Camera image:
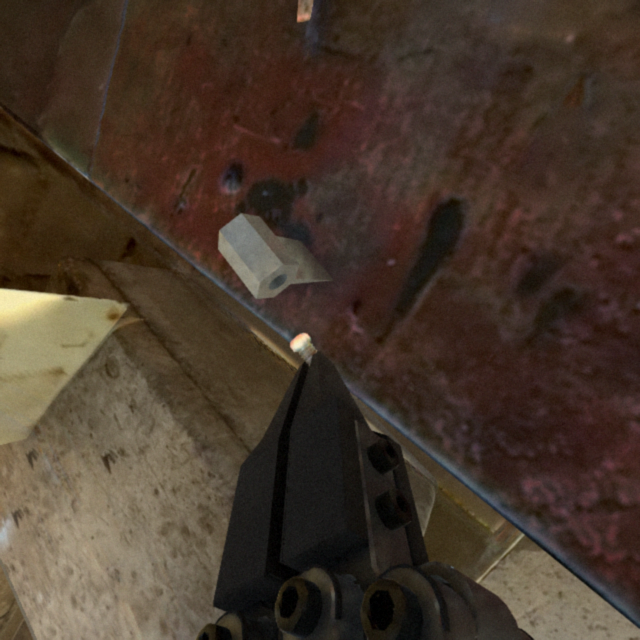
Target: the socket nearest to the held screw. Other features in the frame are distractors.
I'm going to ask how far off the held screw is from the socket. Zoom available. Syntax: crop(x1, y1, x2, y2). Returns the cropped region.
crop(240, 250, 380, 390)
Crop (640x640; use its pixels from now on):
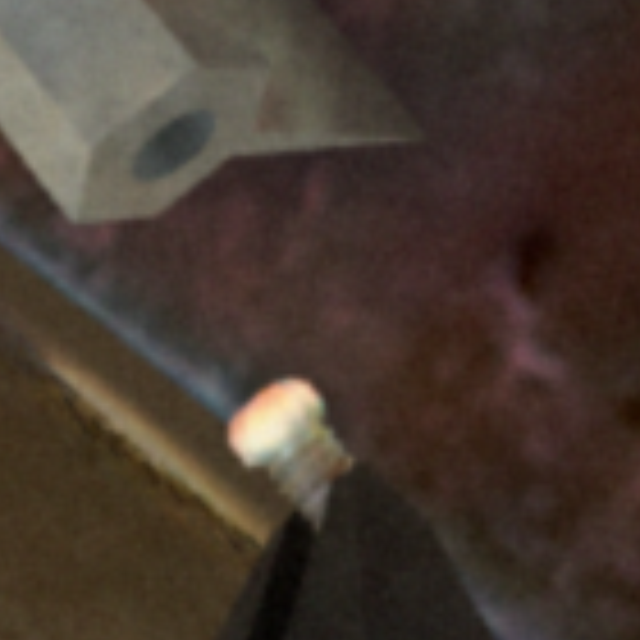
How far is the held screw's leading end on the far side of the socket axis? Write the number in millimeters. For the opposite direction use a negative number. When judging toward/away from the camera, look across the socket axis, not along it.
-2.7
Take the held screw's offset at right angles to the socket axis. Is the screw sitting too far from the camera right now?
No
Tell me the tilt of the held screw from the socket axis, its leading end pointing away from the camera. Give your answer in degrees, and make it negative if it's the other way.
-7
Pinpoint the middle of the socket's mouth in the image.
(174, 146)
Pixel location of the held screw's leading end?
(258, 399)
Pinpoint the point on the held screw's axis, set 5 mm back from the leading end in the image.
(305, 460)
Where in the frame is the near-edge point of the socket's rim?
(161, 127)
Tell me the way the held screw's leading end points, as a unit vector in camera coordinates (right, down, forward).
[-0.62, -0.77, 0.17]
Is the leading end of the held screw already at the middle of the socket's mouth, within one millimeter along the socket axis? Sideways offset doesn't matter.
No
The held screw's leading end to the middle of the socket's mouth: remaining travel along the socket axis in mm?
19.0 mm
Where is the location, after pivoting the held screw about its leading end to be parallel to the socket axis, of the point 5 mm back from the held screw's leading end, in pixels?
(304, 459)
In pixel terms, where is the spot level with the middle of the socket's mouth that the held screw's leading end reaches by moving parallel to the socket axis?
(93, 186)
